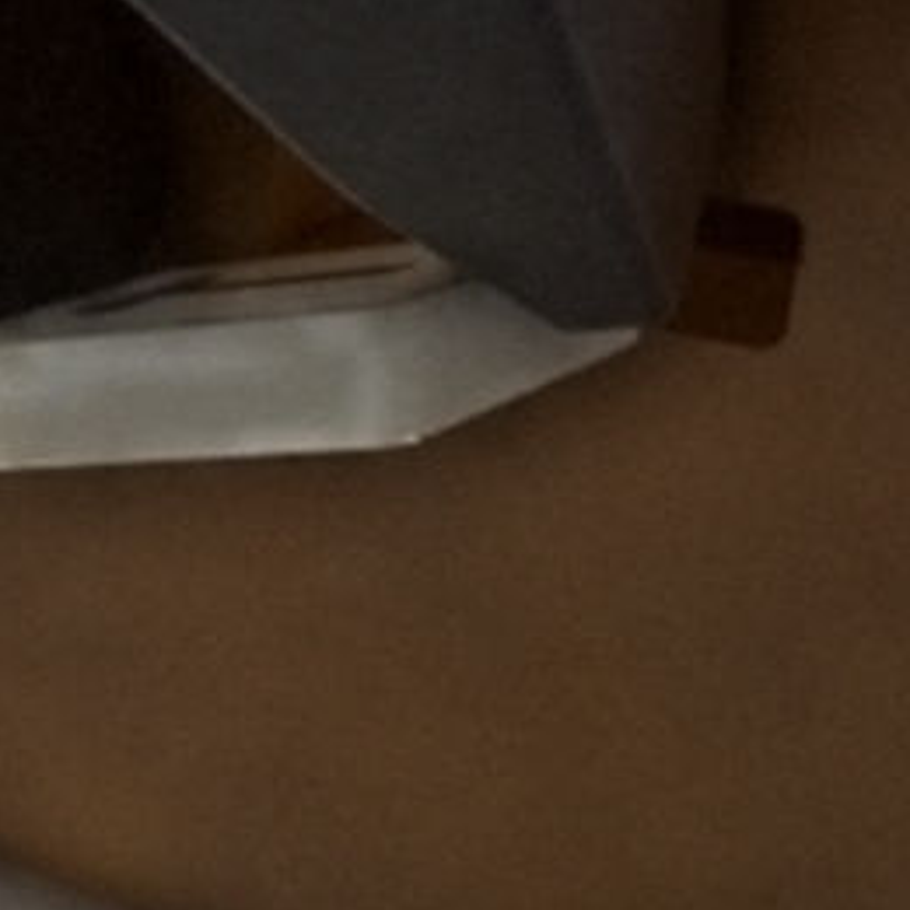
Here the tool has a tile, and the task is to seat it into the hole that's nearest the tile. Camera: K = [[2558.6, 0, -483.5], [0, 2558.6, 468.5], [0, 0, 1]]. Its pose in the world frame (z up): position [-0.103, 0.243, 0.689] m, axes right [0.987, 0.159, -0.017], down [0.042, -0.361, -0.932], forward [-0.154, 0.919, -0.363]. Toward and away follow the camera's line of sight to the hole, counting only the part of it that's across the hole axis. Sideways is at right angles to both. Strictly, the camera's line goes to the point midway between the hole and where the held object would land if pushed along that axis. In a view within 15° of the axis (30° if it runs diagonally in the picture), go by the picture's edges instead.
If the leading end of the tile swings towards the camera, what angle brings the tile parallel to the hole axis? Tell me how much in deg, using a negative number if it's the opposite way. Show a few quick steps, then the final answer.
Leading end at [392, 303]
10 mm back along its center line: [265, 348]
If it were straight, that would be at [267, 368]
The difference has a component of 7.9 px towards the camera
At about 24.85 px/mm, that's 7.9 / 24.85 = 0.3 mm
Its tail end leans asin(0.3 / 10) = 2° that way, so its leading end points away from the camera
Final answer: 2

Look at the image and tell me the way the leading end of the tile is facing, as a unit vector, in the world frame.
[0.56, 0.82, -0.07]

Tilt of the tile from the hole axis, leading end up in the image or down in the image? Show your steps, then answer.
Leading end at [392, 303]
10 mm back along its center line: [265, 348]
If it were straight, that would be at [267, 368]
The difference has a component of 18.5 px up in the image
At about 28.18 px/mm, that's 18.5 / 28.18 = 0.7 mm
Its tail end leans asin(0.7 / 10) = 4° that way, so its leading end points down in the image
Final answer: Down

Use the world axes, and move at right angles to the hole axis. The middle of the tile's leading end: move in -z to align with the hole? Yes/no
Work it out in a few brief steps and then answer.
Move down in the image ≈ -0.2 mm, along [0.50, -0.34, -0.80]
Move away from the camera ≈ -5.0 mm, along [-0.66, 0.44, -0.61]
z: -0.2 × -0.8 + -5.0 × -0.61 = 3.2 mm
Final answer: No

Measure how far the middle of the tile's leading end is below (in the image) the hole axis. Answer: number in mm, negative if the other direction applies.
0.2

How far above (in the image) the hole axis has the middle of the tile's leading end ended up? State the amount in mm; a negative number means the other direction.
-0.2

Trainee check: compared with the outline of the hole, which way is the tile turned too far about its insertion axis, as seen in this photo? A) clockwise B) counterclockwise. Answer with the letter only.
B

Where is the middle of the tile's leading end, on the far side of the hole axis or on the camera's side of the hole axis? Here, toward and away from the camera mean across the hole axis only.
Far side

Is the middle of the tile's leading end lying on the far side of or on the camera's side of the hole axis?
Far side

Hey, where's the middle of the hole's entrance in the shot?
[514, 232]

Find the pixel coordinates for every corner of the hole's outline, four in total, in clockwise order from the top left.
[274, 122], [808, 210], [783, 355], [262, 251]

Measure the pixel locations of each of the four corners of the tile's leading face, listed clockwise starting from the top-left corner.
[162, 270], [638, 215], [655, 340], [179, 378]

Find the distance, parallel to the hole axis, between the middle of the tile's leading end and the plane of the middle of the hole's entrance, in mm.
1.2 mm

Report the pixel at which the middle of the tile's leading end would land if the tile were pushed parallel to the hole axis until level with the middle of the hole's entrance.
[406, 295]
